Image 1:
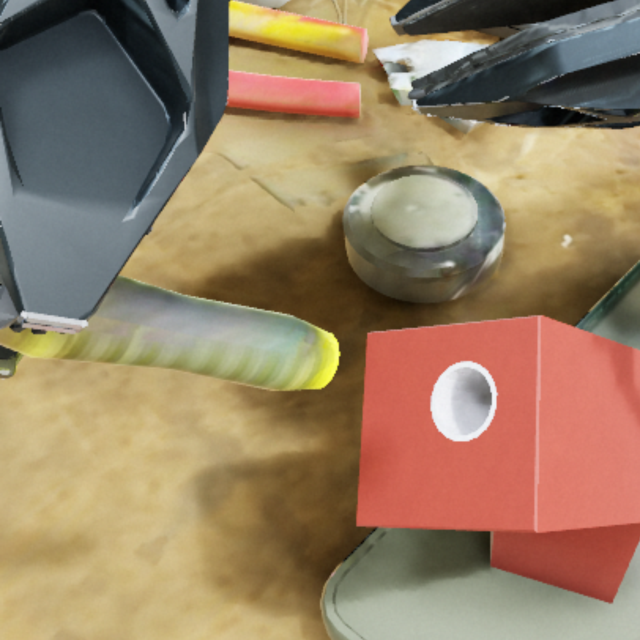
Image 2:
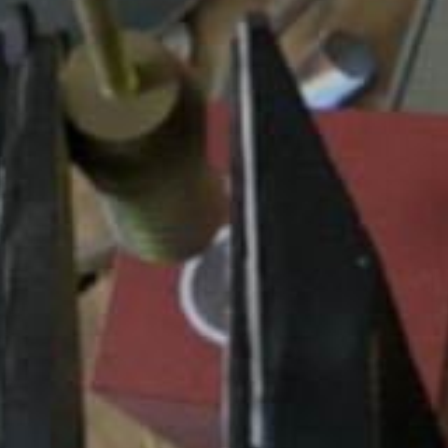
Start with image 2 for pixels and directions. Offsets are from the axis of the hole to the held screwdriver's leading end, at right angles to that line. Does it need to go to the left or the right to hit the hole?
left

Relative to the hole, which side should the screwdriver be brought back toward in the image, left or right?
Left

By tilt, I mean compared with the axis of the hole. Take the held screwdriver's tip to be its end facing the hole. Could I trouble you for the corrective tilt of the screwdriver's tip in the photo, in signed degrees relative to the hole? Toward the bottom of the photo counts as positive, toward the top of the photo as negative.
+5°

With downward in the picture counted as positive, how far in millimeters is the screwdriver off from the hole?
+3.1 mm

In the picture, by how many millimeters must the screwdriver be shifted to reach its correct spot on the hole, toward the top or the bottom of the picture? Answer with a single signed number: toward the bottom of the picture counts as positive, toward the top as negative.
-3.1 mm

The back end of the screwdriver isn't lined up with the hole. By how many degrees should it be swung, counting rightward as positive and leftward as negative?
-10°

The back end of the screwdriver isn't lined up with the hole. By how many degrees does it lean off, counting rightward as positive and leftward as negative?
+10°
